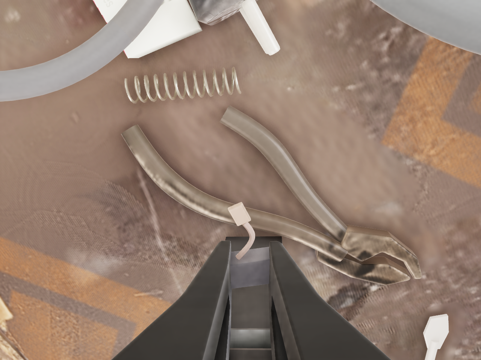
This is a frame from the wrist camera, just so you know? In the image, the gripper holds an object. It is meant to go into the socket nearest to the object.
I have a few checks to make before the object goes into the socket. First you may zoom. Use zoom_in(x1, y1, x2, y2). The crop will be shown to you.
zoom_in(130, 80, 410, 360)
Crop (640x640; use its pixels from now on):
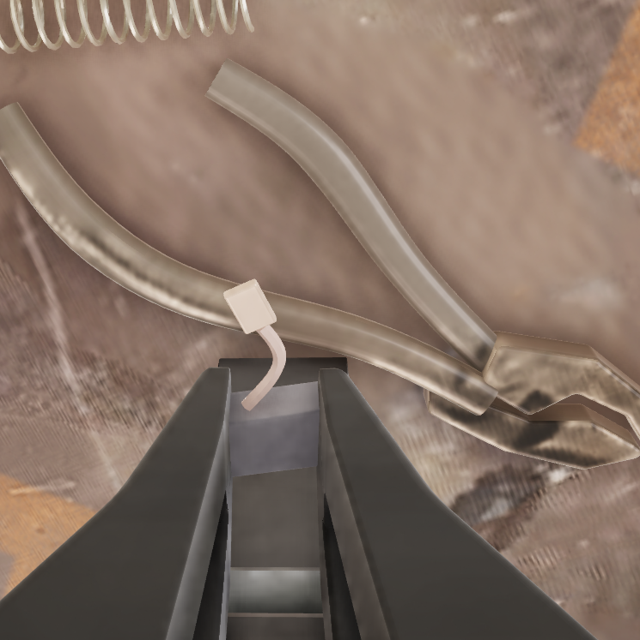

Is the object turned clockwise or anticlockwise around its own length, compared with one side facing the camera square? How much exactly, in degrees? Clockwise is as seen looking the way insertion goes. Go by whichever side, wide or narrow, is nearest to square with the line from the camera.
7 deg anticlockwise

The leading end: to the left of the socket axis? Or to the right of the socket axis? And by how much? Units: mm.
0 mm

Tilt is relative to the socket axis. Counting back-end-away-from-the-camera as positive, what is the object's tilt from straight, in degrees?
-17 degrees

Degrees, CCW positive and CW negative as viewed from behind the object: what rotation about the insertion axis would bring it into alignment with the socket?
-10°

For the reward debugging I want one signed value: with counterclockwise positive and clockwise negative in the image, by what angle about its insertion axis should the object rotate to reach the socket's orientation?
-10°

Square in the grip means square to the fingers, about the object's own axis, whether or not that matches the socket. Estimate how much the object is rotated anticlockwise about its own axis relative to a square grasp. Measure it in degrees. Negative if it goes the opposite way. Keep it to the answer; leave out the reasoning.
9

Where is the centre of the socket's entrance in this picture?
[280, 591]

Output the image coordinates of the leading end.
[274, 457]

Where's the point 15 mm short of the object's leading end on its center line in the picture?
[270, 372]

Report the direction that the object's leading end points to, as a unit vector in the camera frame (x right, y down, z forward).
[0.04, 0.81, 0.58]

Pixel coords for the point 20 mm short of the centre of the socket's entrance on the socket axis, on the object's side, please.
[276, 463]

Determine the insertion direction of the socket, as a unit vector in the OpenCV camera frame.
[0.03, 0.95, 0.32]

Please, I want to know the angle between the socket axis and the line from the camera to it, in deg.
50

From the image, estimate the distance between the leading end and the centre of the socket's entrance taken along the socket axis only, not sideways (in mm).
21

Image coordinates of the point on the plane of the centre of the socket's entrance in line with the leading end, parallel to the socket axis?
[278, 592]

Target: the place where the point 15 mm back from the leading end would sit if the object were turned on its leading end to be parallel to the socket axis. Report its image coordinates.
[271, 351]
